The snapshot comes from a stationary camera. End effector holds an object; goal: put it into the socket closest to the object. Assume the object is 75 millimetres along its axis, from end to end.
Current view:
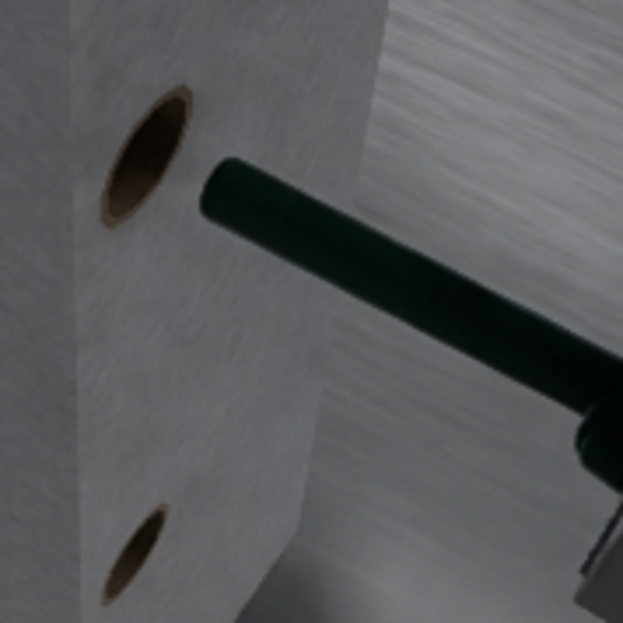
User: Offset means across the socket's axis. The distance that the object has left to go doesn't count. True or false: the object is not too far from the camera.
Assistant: True
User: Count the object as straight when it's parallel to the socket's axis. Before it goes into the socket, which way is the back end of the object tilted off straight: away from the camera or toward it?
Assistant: The back end is tilted 4° away from the camera.
